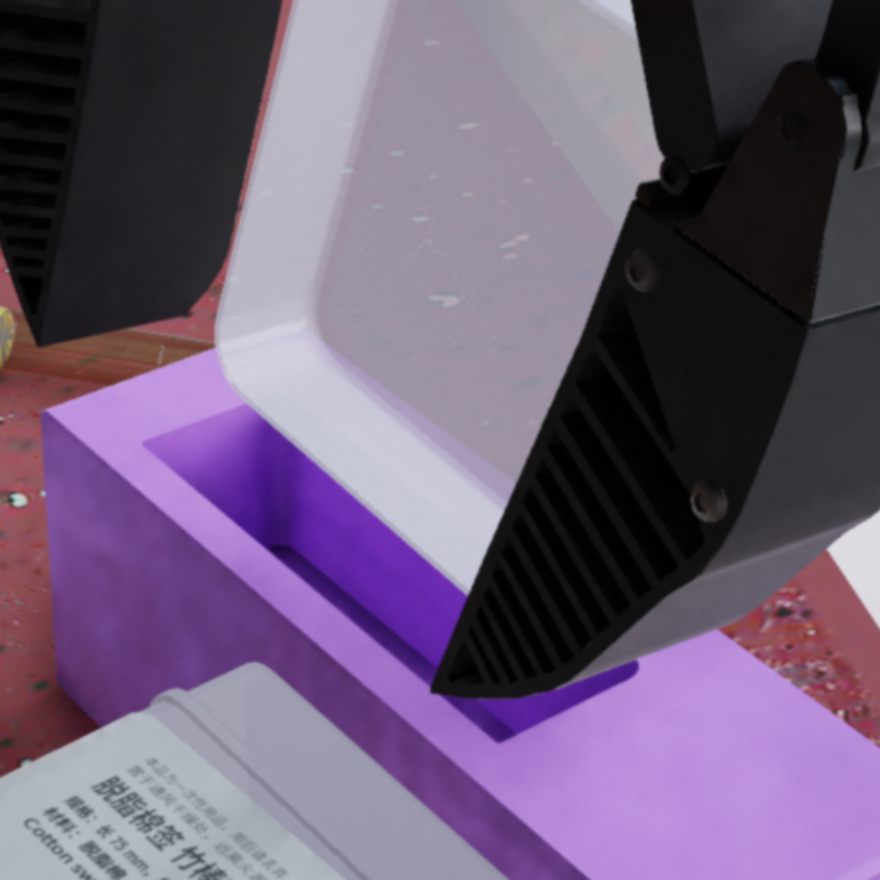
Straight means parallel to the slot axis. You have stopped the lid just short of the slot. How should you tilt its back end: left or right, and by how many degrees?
Left, 13°
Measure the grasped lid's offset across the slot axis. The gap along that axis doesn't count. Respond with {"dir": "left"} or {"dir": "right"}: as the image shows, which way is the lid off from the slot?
{"dir": "right"}
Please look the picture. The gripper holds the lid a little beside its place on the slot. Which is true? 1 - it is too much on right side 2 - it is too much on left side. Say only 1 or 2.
1
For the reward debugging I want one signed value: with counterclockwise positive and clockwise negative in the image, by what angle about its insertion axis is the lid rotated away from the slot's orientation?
5°
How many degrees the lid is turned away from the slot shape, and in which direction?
5° counterclockwise
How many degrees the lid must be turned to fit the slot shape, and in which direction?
5° clockwise
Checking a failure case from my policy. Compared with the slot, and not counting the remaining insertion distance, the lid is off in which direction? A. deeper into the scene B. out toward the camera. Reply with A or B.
B
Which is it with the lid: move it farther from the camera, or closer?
Move it farther from the camera, 7.2 mm.
